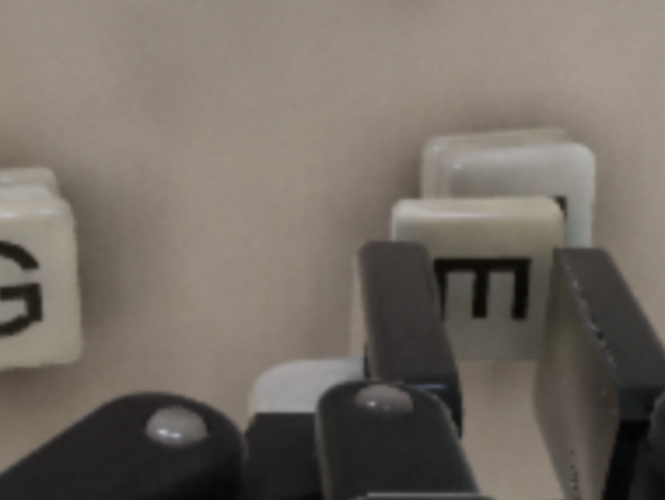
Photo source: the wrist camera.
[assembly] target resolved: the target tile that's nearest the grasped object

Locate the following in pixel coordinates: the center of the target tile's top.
(523, 230)
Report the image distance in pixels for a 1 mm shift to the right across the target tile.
7.5
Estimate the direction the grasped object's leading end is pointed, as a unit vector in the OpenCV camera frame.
[0.04, -0.44, 0.90]
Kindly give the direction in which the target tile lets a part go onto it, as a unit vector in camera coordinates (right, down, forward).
[-0.19, -0.35, 0.92]
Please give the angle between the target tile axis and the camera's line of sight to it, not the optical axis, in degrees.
29
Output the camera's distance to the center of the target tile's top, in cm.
18.9 cm
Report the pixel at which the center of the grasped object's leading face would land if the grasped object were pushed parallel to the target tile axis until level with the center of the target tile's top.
(442, 249)
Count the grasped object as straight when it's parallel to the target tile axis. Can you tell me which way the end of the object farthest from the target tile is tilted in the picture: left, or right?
Left
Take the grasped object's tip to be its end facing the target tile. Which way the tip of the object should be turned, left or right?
It should be turned to the left.
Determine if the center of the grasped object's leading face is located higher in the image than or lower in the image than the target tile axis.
lower
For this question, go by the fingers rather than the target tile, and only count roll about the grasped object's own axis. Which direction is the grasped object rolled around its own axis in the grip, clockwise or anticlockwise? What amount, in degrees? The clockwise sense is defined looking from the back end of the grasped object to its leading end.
2° anticlockwise
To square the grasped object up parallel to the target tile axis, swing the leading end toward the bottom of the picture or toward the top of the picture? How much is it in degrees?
5° down
